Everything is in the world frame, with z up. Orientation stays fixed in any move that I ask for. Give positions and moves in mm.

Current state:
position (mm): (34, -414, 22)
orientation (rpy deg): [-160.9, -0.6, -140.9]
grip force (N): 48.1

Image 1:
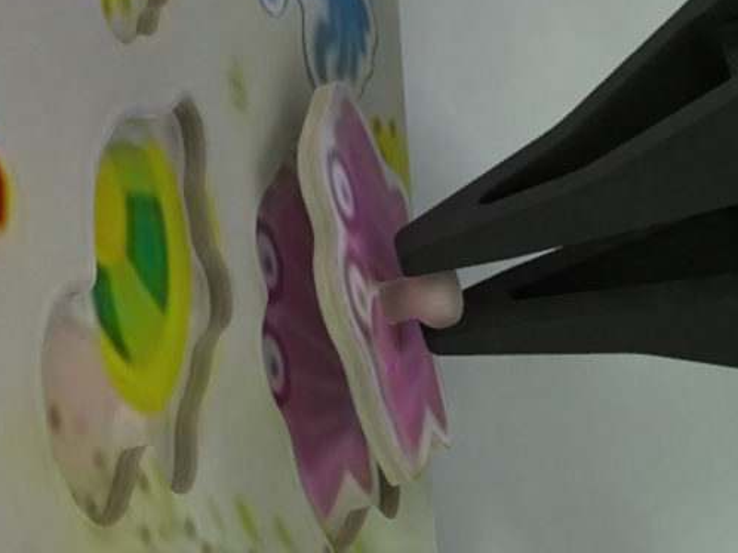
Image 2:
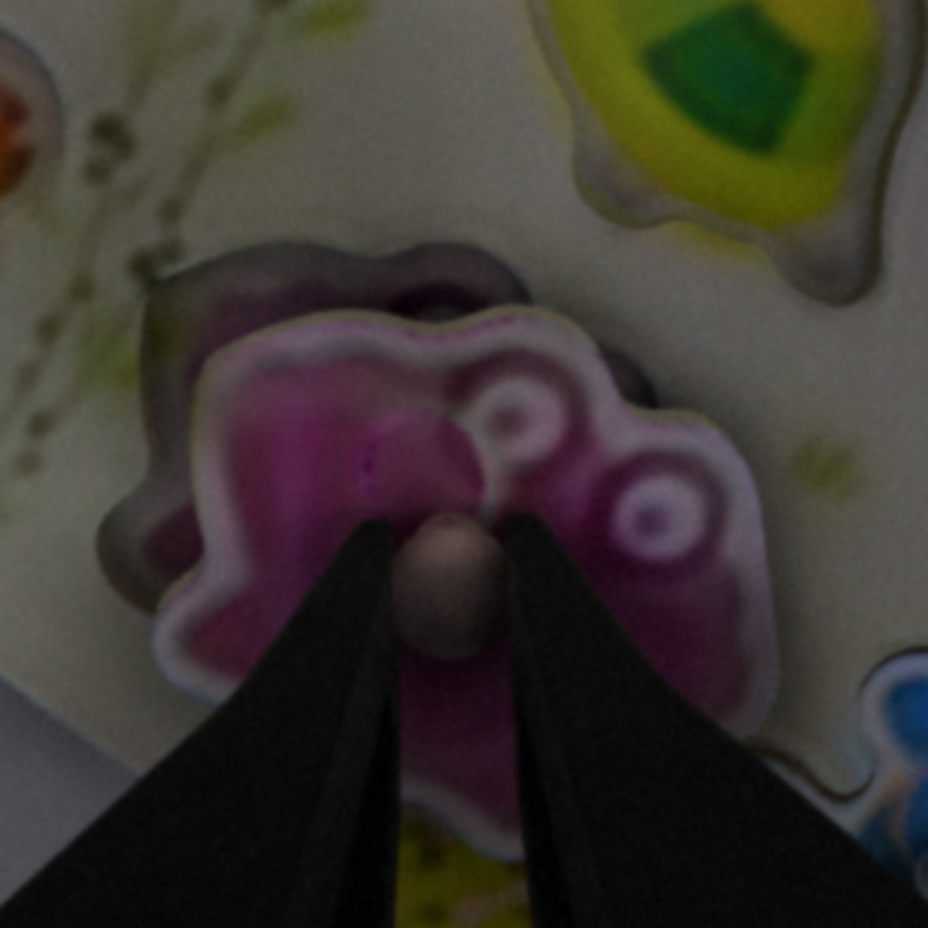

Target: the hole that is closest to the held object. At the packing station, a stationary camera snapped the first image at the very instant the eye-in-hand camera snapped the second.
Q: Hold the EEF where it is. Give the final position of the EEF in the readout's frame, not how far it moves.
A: (34, -414, 22)
